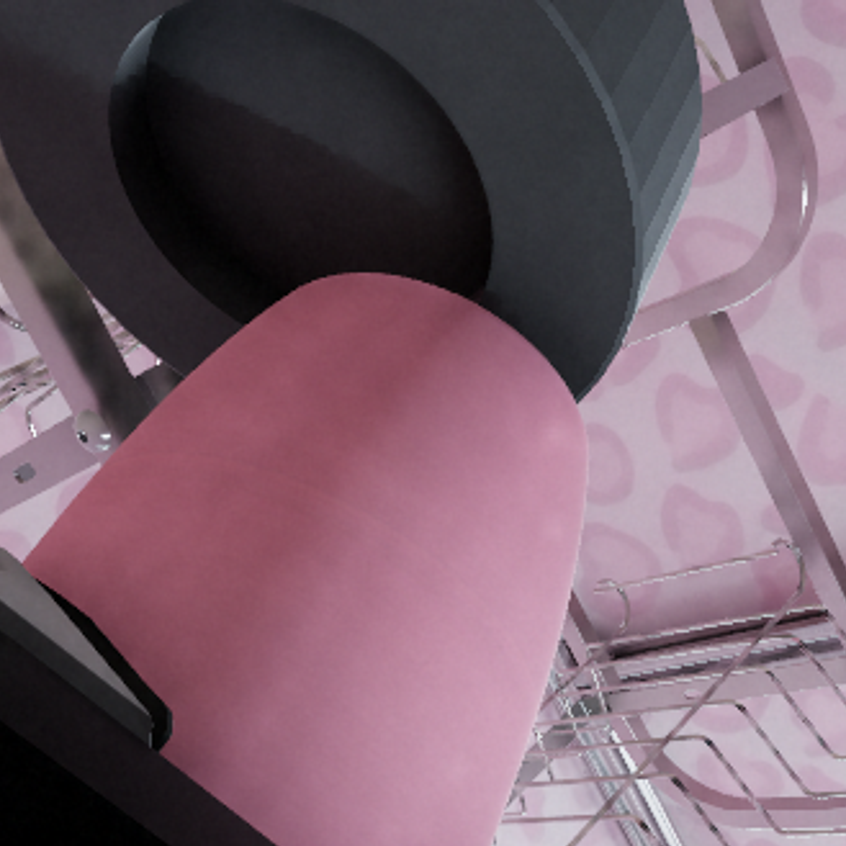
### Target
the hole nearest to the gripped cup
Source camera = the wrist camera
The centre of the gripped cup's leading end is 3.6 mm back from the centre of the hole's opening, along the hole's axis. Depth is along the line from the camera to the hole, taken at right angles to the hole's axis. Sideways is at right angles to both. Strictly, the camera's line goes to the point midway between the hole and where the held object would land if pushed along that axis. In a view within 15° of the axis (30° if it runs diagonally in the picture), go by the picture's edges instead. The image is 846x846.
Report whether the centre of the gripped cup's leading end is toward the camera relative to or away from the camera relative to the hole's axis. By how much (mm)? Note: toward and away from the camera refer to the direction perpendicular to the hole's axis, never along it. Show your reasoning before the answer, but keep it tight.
Leading end at [429, 399], hole at [296, 199]
Gap along the axis ≈ 3.6 mm
Pushed straight in, it lands at [437, 385]
Its miss has a component of 74.7 px away from the camera
Scale that way ≈ 4.33 px/mm
Offset = 74.7 / 4.33 = 17.3 mm
Answer: away, 17.3 mm

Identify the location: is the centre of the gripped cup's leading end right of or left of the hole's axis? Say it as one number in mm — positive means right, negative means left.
35.1

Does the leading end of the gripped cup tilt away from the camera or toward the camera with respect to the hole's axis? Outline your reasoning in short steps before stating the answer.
If it were straight, the gripped cup would be seen about 48° from end-on
It's seen about 53° from end-on
Its back end leans 53 - 48 = 5° away from the camera, so its leading end points toward the camera
Answer: toward

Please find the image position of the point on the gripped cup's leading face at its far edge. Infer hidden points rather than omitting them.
[371, 470]

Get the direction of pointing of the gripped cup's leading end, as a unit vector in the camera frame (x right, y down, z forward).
[0.38, -0.76, 0.53]
